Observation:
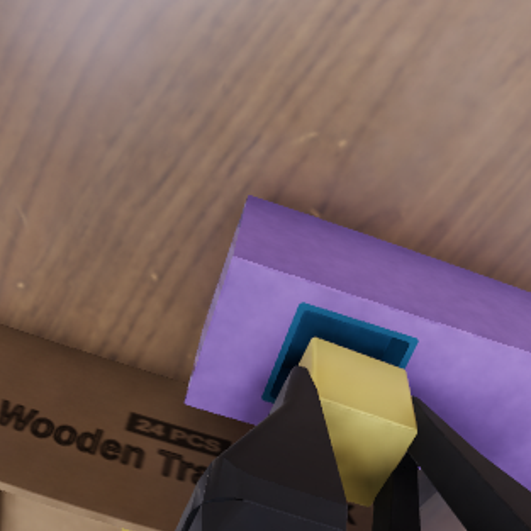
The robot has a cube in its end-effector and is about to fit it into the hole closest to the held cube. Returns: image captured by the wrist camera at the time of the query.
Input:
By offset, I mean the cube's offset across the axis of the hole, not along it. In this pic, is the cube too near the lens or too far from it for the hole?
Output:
Too far
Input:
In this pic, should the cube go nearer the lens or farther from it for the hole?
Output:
Nearer
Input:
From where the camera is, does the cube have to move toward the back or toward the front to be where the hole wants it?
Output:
front
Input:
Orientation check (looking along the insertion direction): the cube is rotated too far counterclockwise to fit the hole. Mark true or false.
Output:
False
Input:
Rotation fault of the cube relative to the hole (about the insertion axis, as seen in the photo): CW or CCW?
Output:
CW
